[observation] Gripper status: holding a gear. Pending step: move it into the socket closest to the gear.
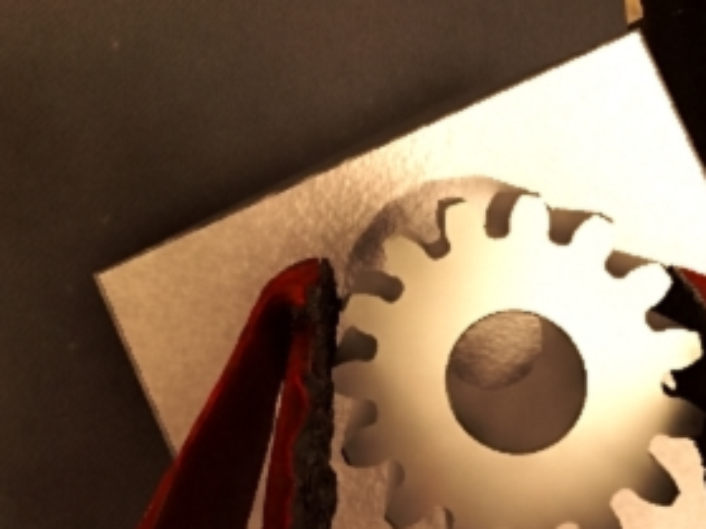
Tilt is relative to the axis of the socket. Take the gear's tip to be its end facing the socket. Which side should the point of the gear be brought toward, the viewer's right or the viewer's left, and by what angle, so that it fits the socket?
The viewer's left, 2.6°
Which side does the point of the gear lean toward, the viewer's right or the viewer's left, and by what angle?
The viewer's right, 2.6°
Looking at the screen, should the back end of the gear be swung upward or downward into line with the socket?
downward
